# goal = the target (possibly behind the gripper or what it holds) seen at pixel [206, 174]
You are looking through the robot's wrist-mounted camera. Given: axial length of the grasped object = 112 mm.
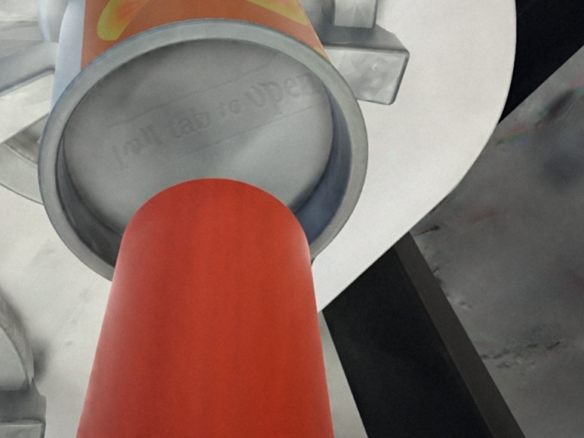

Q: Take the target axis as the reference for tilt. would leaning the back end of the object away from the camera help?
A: yes
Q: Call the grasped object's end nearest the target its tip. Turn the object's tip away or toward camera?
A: toward
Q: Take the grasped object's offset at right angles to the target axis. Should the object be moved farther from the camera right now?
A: No
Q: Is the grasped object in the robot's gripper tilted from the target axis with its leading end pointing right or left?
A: Right
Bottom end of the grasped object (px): (214, 255)
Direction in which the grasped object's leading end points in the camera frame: [0.02, -0.47, 0.88]
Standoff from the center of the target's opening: 19.3 mm
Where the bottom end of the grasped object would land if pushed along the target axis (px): (202, 194)
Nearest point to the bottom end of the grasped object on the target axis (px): (219, 233)
